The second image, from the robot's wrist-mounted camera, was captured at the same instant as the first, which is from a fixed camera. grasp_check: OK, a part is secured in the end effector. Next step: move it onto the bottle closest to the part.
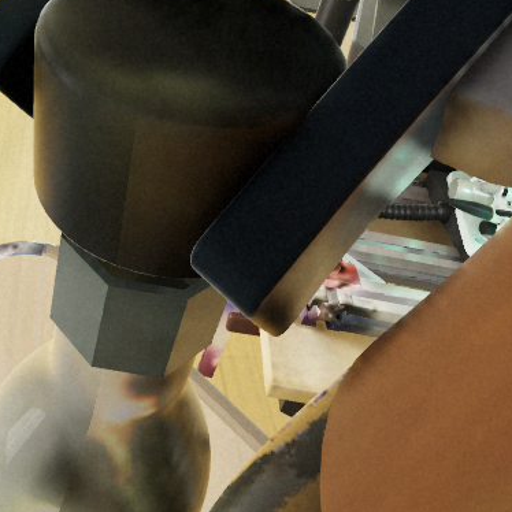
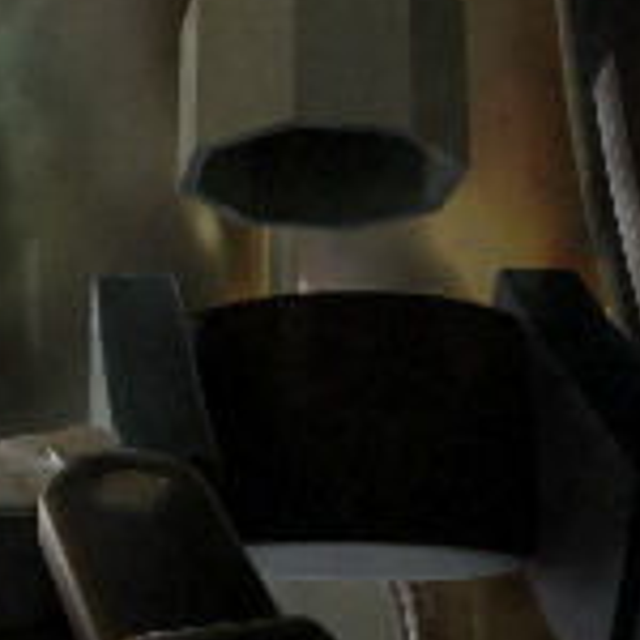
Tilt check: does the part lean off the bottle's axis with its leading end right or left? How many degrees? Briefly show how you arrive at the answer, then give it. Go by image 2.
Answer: Leading end at (348,331)
20 mm back along its center line: (353,564)
If it were straight, that would be at (352,561)
The difference has a component of 1.0 px right
At about 12.18 px/mm, that's 1.0 / 12.18 = 0.1 mm
Its rear end leans asin(0.1 / 20) = 0° that way
=> 0 deg

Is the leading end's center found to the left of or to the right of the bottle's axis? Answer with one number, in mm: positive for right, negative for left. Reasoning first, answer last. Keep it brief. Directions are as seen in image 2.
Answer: Leading end at (348,331), bottle at (319,181)
Gap along the axis ≈ 12.3 mm
Pushed straight on, it lands at (345,200)
Its miss has a component of 26.5 px right
Scale that way ≈ 11.43 px/mm
Offset = 26.5 / 11.43 = 2.3 mm
=> 2.3

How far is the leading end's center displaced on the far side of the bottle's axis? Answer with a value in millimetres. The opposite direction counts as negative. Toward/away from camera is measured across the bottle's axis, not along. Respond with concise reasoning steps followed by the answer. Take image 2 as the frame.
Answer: Image 2: leading end at (348,331), bottle at (319,181)
Image 1: leading end at (166,177), bottle at (151,225)
Let g be the gap along the axis, d the offset away from image 2's camera, and s the offset to the right in image 2
s ≈ 2.3 mm
In image 2 it looks 13.1 mm out along the axis: 0.92 g + 0.39 d = 13.1
In image 1 it looks 5.9 mm out along the axis: 0.75 g - 0.6 d - 0.28 s = 5.9
Solving: g = 12.3 mm, d = 4.5 mm
=> 4.5

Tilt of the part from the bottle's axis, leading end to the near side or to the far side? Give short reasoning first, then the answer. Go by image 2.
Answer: If it were straight, the part would be seen about 72° from end-on
It's seen about 77° from end-on
Its rear end leans 77 - 72 = 5° to the far side, so its leading end points to the near side
=> near side
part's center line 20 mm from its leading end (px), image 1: (197,27)
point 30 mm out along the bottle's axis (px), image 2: (323,520)
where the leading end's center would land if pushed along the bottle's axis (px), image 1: (147,251)

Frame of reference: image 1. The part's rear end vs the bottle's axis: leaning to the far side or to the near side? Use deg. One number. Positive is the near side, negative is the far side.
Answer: 5
